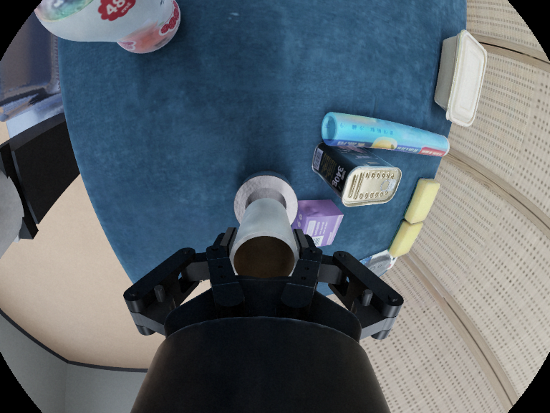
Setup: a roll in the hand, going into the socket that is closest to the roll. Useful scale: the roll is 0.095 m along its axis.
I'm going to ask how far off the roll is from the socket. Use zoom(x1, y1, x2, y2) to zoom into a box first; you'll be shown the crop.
zoom(200, 150, 330, 280)
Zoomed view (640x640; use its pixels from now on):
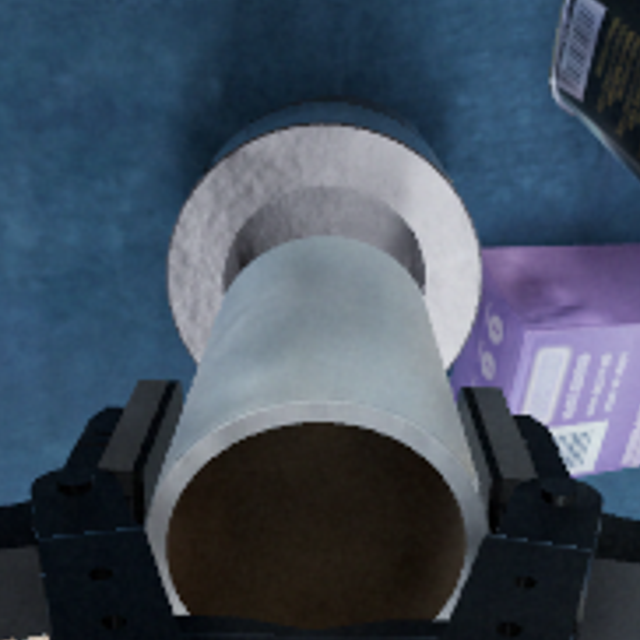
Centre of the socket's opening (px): (324, 281)
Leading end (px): (322, 336)
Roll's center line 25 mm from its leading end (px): (321, 376)
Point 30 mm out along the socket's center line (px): (322, 318)
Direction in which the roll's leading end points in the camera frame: [-0.03, -0.26, 0.97]
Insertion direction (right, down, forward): [-0.03, -0.27, 0.96]
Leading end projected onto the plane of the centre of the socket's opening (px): (323, 294)
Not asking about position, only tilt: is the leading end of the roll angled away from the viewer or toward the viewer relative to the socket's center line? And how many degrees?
Away, 1 degree
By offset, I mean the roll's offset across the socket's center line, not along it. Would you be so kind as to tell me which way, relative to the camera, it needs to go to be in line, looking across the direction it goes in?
Toward the camera
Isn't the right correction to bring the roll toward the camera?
Yes
